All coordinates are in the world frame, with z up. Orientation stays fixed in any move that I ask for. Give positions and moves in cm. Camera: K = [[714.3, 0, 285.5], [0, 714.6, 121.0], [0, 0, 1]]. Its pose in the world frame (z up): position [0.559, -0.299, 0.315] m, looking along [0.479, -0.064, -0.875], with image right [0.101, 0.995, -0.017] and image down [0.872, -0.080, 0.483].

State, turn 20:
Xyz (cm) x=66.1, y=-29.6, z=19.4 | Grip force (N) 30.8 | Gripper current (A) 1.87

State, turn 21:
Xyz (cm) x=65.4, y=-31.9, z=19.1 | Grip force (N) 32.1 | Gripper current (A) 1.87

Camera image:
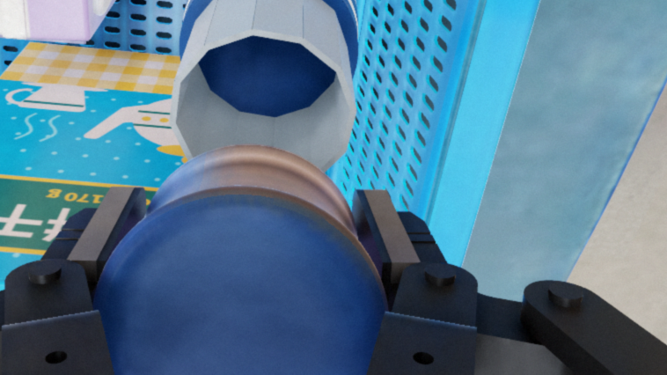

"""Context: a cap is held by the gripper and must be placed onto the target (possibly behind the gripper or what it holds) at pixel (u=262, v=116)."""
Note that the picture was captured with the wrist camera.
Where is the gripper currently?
x=65.4, y=-31.9, z=19.1

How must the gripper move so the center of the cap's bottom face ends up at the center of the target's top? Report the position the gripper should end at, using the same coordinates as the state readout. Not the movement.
x=63.0, y=-31.4, z=17.6

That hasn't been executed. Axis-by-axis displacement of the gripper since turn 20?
x=-0.7, y=-2.3, z=-0.3
